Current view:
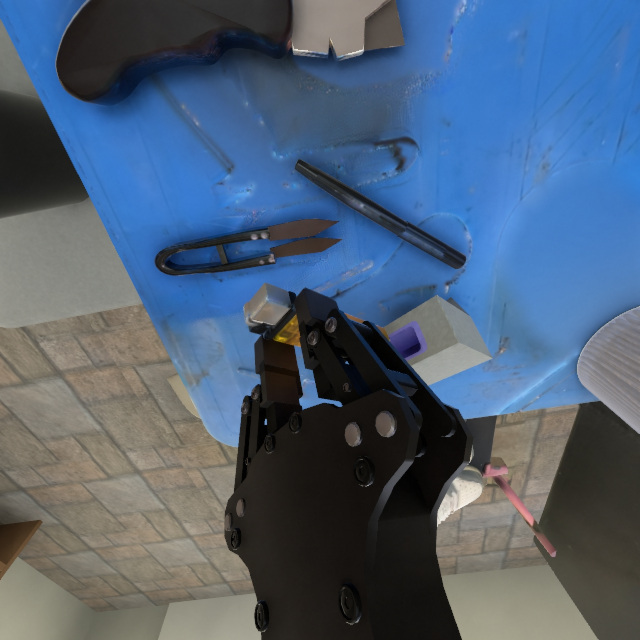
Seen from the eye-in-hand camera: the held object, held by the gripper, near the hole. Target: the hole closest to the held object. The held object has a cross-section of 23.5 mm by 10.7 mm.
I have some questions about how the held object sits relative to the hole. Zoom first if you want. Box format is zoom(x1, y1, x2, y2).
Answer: zoom(200, 220, 460, 480)
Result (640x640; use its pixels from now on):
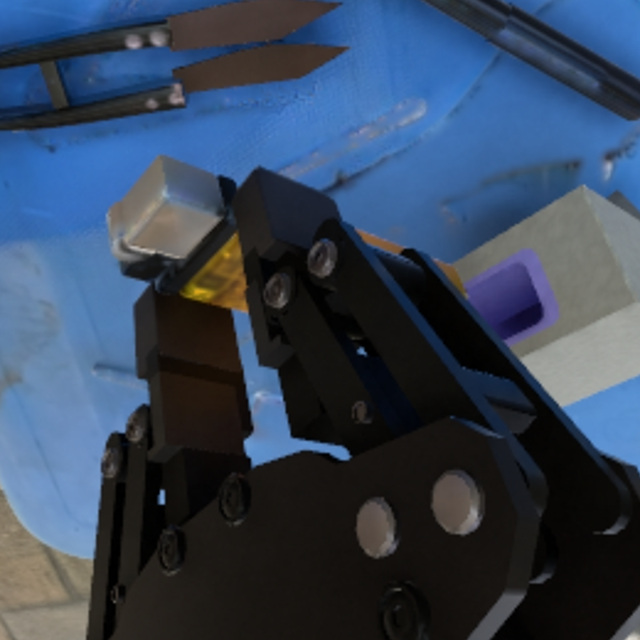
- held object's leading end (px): (428, 309)
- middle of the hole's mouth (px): (483, 315)
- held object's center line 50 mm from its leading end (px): (268, 259)
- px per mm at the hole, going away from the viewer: 3.6
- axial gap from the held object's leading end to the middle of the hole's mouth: 9 mm
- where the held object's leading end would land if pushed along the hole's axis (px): (449, 316)
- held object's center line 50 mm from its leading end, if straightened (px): (272, 260)
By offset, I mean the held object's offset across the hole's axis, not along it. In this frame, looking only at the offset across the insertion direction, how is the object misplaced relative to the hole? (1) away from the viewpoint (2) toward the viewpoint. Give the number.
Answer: 1
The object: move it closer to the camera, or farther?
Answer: Closer
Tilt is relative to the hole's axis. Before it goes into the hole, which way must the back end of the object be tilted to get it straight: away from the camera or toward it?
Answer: The back end must be tilted 2° toward the camera.
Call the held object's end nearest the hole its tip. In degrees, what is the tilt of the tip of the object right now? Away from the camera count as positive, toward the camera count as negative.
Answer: -2°
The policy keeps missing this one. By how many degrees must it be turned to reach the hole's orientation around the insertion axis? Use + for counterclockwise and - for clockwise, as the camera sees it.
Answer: -6°
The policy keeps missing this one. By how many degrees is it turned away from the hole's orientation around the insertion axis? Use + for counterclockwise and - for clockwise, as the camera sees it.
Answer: 6°
